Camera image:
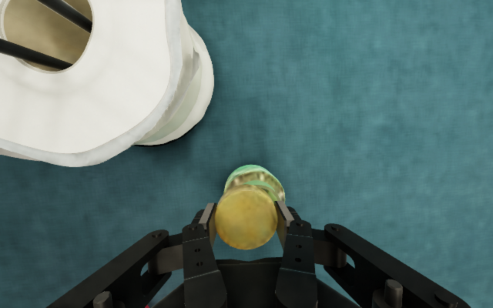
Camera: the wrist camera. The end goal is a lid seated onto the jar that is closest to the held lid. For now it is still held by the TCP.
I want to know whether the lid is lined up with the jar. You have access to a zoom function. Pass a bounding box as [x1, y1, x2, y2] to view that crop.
[170, 150, 290, 270]
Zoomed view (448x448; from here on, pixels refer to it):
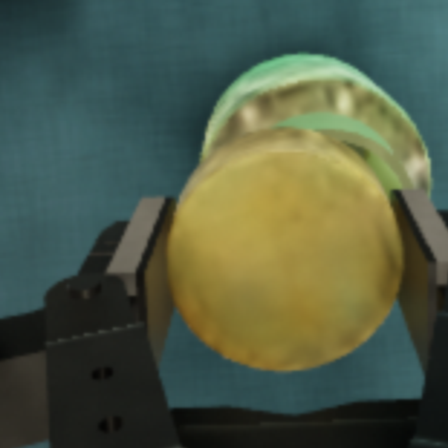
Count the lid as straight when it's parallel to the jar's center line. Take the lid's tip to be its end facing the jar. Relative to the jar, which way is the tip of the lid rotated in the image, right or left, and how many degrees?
Right, 4 degrees
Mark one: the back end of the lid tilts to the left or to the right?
left
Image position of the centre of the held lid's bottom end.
[283, 231]
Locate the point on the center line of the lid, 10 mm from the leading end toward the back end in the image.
[284, 253]
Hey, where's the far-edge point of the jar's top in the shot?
[346, 305]
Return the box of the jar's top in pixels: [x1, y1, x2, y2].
[230, 129, 419, 308]
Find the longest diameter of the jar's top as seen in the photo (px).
191
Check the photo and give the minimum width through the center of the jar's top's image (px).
176
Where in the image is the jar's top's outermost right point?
[417, 196]
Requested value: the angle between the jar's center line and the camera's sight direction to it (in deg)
25
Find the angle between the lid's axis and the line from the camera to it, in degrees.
26
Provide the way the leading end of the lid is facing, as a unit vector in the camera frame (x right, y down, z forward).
[-0.02, -0.15, 0.99]
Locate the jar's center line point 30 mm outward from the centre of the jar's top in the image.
[347, 291]
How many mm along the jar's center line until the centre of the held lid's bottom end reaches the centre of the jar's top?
3.1 mm
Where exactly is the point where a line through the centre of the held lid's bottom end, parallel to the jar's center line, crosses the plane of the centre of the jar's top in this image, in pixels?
[282, 224]
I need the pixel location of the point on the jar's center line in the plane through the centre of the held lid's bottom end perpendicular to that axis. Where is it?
[327, 226]
